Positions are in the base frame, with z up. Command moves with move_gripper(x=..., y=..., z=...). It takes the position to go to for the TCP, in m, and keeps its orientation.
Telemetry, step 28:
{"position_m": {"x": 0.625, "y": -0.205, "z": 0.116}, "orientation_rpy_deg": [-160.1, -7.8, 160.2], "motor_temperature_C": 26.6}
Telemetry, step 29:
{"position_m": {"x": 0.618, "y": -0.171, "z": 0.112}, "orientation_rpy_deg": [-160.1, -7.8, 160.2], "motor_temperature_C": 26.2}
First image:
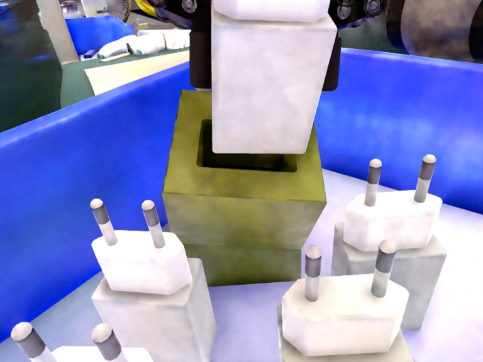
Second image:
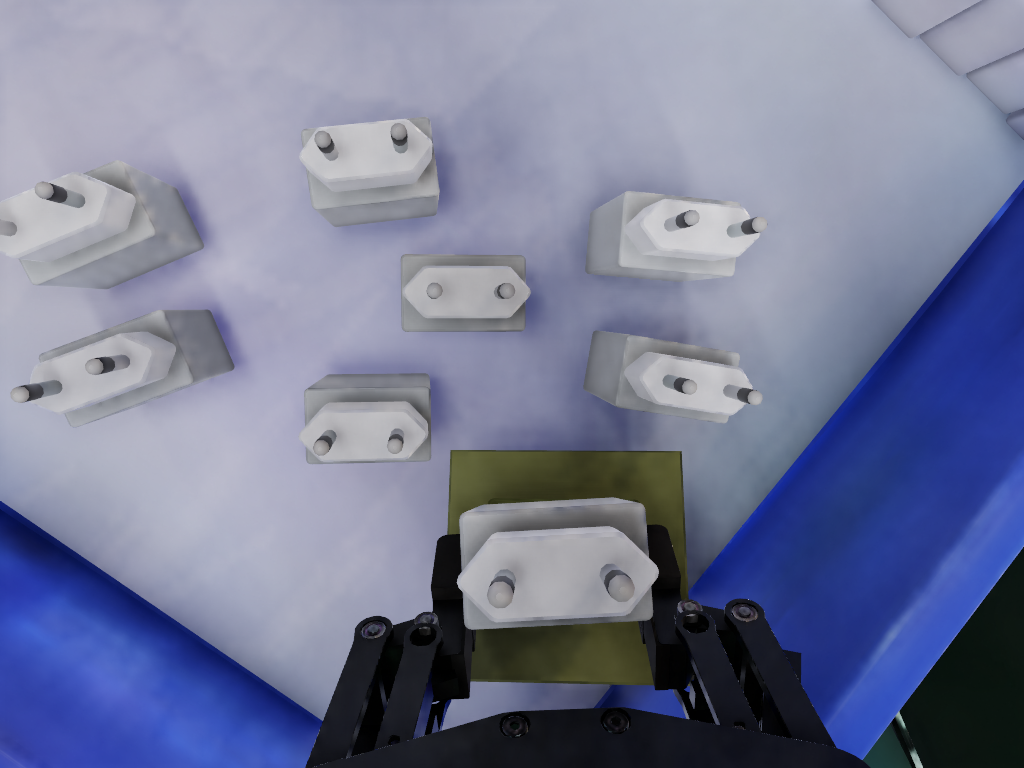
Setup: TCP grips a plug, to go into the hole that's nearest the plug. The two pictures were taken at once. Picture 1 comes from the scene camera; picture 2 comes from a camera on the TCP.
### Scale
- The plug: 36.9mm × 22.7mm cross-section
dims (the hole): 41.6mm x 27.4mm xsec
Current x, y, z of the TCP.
{"x": 0.618, "y": -0.171, "z": 0.112}
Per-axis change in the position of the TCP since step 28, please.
{"x": -0.007, "y": 0.034, "z": -0.004}
